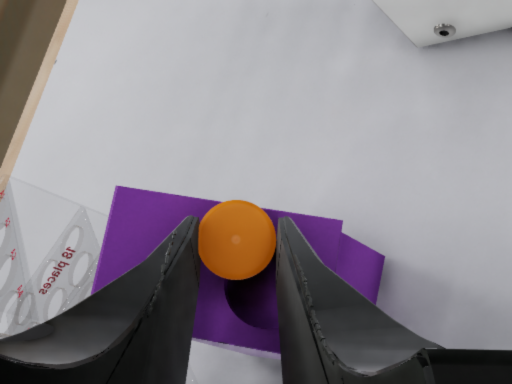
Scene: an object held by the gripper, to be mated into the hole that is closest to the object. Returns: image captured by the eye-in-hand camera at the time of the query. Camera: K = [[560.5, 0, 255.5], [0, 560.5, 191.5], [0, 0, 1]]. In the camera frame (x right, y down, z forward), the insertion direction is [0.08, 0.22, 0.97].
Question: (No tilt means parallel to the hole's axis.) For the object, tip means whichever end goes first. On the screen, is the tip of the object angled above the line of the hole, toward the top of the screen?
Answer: Yes

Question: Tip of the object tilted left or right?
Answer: Left

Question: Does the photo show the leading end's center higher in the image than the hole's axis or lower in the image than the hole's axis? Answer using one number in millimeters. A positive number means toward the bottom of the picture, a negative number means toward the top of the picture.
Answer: -11.8

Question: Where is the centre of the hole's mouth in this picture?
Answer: [267, 284]

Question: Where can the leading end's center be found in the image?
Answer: [237, 240]

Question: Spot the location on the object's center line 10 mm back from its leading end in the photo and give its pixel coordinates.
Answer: [236, 239]

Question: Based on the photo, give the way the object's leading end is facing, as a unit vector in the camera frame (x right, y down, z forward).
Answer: [0.02, 0.12, 0.99]

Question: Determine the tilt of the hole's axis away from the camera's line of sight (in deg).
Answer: 5 degrees

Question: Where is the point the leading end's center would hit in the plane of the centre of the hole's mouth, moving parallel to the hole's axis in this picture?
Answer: [238, 241]

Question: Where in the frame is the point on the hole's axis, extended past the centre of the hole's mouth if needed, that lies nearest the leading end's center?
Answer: [266, 283]
